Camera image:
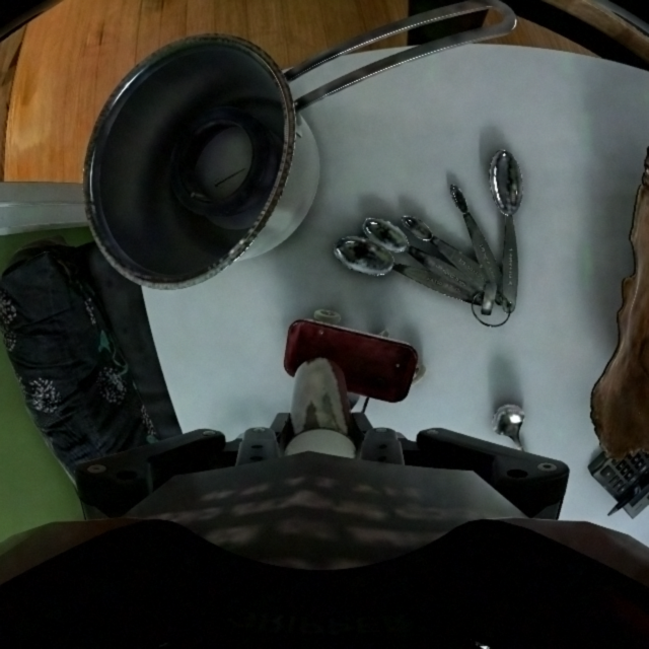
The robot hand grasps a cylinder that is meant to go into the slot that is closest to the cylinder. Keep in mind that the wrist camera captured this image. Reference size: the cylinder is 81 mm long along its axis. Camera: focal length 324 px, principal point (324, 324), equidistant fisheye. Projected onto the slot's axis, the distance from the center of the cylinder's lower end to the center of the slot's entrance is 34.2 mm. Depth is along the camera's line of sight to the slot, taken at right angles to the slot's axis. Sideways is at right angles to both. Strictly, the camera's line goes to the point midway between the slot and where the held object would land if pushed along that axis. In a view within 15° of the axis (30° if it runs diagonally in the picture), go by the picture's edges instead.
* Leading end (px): (319, 380)
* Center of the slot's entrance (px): (348, 363)
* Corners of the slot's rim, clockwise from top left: (292, 320), (418, 350), (402, 403), (284, 373)
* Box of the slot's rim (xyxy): [284, 320, 418, 403]
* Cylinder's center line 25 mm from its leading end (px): (319, 398)
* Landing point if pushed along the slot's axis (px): (330, 361)
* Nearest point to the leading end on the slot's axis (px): (340, 382)
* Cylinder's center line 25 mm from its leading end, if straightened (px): (309, 398)
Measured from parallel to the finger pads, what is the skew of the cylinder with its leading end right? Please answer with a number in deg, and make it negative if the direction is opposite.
-1
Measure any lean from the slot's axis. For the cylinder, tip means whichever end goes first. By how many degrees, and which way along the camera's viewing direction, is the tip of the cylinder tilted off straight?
6° away from the camera
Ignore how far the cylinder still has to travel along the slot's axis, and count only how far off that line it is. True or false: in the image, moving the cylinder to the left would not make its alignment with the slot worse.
False
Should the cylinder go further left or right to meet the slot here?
right
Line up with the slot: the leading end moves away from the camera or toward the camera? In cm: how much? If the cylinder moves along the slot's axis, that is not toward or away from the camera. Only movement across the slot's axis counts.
0.5 cm toward
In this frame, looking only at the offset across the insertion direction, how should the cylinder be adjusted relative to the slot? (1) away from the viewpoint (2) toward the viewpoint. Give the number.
2
